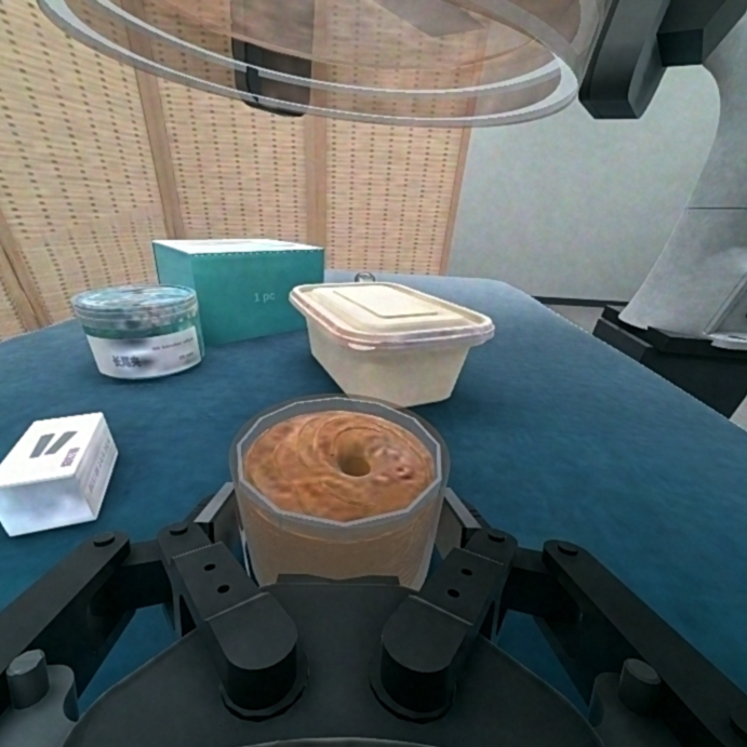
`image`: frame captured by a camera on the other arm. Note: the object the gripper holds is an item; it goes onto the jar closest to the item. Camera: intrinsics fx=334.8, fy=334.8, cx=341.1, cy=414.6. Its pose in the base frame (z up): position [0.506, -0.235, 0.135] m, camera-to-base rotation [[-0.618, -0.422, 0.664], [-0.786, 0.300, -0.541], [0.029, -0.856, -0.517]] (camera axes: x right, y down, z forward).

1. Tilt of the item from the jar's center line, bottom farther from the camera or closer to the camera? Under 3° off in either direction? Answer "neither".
farther
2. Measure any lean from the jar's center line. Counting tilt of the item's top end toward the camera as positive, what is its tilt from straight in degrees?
4°
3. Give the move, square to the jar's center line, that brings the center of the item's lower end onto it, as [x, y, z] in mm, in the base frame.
[11.4, -15.3, 0.0]
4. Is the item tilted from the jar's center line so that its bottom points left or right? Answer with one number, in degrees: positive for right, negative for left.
-5
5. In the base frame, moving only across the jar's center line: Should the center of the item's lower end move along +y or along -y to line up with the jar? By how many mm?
15.3 mm -y
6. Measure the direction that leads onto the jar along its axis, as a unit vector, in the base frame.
[0.00, 0.00, -1.00]
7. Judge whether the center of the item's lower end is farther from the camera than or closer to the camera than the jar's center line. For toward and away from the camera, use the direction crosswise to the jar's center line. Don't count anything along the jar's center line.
closer
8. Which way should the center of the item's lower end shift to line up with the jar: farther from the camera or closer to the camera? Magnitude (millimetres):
18.4 mm farther
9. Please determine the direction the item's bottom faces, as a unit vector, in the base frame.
[0.10, 0.02, -0.99]
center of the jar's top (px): (339, 445)
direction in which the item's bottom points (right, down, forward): [-0.11, 0.81, 0.57]
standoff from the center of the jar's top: 98.5 mm
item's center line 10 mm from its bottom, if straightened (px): (327, 7)
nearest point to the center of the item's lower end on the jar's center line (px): (350, 111)
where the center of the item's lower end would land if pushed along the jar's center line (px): (325, 476)
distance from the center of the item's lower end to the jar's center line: 19.1 mm
